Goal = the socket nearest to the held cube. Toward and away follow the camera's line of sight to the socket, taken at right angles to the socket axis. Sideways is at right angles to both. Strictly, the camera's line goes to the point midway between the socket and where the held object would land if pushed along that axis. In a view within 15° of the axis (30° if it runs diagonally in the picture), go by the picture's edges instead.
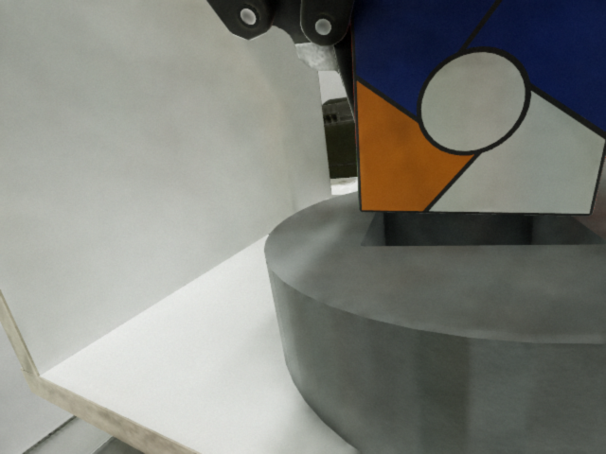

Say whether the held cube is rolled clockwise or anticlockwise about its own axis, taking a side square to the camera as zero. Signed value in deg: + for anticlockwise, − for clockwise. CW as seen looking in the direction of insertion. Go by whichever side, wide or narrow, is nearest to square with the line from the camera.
4
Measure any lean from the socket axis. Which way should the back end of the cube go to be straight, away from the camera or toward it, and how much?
Away from the camera, 2 degrees.
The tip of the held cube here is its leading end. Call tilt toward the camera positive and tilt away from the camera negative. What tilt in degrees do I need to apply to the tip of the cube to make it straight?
+2°
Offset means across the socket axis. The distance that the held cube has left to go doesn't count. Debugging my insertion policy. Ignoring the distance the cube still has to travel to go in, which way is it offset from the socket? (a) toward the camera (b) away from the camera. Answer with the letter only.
b
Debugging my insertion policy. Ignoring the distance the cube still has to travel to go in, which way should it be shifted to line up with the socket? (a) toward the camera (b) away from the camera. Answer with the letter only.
a
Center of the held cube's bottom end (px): [456, 188]
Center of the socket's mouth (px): [459, 213]
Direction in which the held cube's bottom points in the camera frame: [0.10, 0.93, 0.34]
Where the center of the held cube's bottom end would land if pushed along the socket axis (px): [456, 211]
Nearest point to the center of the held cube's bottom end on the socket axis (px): [459, 190]
